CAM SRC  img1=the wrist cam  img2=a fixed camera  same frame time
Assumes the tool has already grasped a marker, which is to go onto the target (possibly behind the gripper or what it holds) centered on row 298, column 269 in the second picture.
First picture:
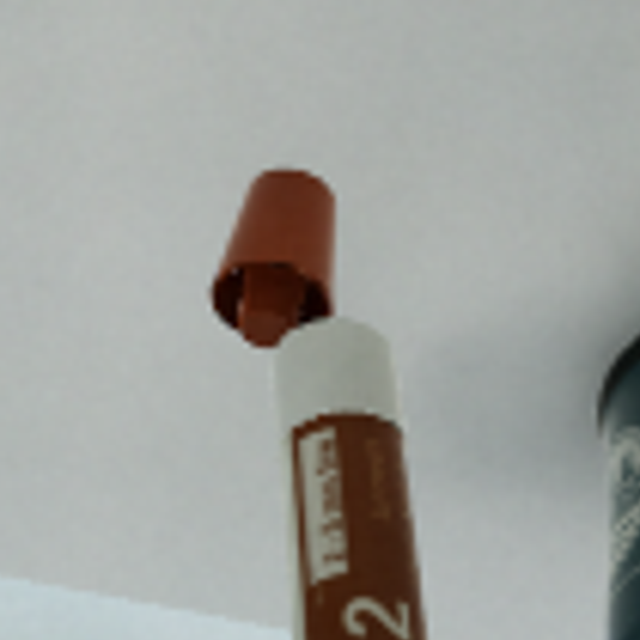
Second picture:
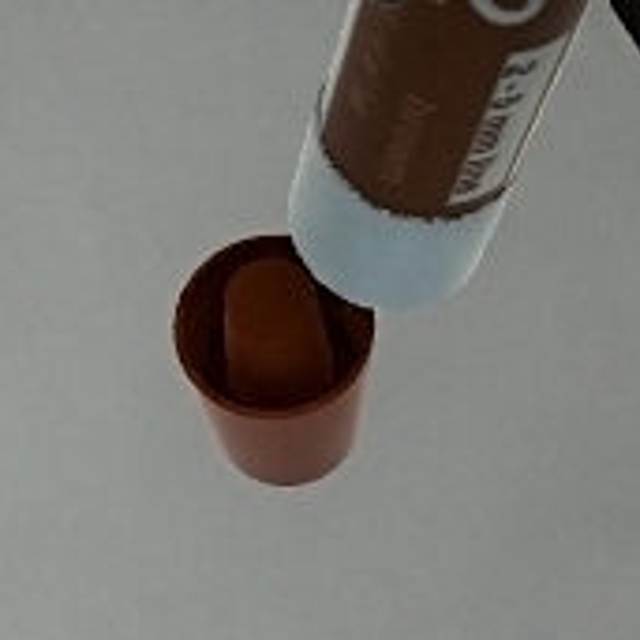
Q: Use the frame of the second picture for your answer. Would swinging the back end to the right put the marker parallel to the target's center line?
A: No

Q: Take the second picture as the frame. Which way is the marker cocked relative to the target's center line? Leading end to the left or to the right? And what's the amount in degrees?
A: 12 degrees left

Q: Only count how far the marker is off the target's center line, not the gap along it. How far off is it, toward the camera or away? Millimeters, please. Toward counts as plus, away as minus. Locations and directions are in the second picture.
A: -2.9 mm

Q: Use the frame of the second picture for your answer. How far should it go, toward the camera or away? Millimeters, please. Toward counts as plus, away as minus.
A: +2.9 mm

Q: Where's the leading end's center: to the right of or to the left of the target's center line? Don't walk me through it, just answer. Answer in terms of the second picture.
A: Right

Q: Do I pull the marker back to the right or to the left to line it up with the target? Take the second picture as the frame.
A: left

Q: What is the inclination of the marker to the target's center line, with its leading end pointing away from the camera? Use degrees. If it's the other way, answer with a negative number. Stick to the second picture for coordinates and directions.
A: -1
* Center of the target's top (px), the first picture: x=265, y=331
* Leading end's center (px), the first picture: x=332, y=357
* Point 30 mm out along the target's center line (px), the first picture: x=232, y=498
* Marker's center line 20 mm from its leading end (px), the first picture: x=344, y=470
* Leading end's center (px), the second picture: x=384, y=226
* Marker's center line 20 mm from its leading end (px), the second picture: x=430, y=106
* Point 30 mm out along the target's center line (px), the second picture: x=246, y=131
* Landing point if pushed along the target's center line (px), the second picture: x=385, y=259
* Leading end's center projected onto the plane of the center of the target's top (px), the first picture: x=337, y=323
